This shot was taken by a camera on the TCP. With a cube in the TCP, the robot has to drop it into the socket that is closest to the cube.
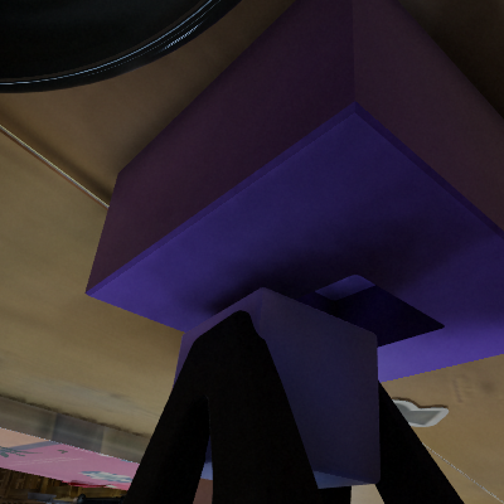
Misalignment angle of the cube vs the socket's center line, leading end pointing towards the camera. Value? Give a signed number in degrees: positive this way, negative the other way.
0
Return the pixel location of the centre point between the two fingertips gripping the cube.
[284, 351]
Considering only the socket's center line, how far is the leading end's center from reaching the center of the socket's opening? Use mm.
5.0 mm
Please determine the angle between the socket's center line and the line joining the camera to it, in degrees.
65°
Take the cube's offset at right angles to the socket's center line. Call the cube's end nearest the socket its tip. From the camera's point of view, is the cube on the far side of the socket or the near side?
The near side
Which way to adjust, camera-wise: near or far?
Far.
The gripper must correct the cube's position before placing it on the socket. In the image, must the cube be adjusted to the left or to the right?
To the right
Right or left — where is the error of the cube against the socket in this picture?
Left
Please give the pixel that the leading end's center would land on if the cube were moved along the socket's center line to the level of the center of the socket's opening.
[277, 310]
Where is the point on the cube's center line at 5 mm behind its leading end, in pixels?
[274, 356]
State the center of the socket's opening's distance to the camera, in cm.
11.2 cm
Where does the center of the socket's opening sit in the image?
[343, 324]
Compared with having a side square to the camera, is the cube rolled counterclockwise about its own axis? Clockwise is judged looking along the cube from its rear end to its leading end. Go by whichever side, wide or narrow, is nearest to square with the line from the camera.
No
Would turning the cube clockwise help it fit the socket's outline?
Yes.
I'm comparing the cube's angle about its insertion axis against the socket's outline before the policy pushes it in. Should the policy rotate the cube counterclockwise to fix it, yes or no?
No.
